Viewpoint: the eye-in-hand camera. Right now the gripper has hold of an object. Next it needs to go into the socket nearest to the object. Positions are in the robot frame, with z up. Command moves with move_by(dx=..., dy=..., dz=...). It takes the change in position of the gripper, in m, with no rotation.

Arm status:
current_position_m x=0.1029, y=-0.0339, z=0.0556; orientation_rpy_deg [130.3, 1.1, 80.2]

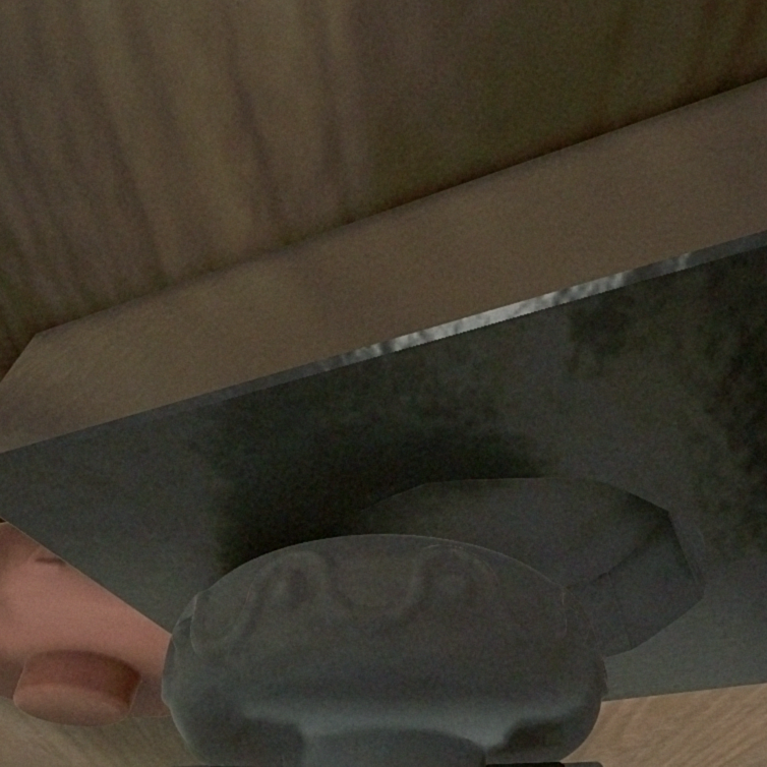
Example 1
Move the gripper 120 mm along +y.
move_by(dx=0.0000, dy=0.1200, dz=0.0000)
